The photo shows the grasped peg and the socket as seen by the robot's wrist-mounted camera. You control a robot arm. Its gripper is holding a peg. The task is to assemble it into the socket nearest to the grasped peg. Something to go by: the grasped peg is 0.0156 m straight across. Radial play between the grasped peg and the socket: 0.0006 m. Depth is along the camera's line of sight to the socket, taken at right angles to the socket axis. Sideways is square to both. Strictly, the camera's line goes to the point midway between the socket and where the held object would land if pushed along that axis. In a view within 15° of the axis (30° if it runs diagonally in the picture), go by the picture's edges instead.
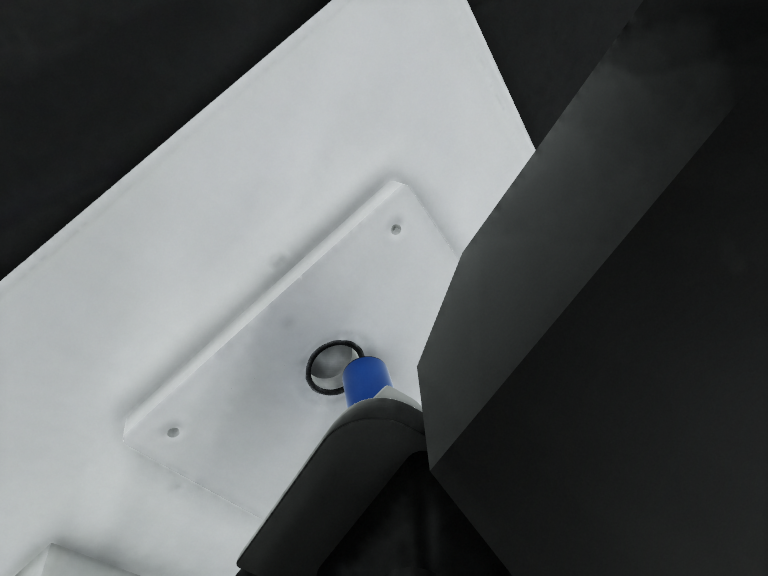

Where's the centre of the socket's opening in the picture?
(336, 368)
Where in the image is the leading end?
(365, 374)
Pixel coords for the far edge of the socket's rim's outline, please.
(347, 385)
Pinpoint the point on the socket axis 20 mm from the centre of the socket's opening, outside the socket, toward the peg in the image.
(356, 402)
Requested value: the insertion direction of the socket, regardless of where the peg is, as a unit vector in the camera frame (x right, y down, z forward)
[-0.40, -0.34, 0.85]
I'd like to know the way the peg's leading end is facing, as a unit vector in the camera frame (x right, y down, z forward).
[-0.19, -0.44, 0.88]
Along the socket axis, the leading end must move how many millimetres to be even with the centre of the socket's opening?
2.4 mm
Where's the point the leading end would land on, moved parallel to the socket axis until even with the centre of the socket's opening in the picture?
(362, 371)
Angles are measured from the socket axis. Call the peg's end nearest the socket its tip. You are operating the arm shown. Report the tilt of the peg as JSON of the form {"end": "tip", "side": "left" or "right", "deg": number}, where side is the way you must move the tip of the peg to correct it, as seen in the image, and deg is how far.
{"end": "tip", "side": "left", "deg": 13}
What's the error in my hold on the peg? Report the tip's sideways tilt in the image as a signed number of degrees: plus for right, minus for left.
13°
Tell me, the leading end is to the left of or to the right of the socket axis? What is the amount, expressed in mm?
right, 6.8 mm
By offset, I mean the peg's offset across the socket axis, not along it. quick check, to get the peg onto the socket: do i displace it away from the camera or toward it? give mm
toward the camera, 7.2 mm
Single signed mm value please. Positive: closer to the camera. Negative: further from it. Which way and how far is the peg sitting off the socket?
-7.2
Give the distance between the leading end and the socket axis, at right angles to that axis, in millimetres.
9.9 mm
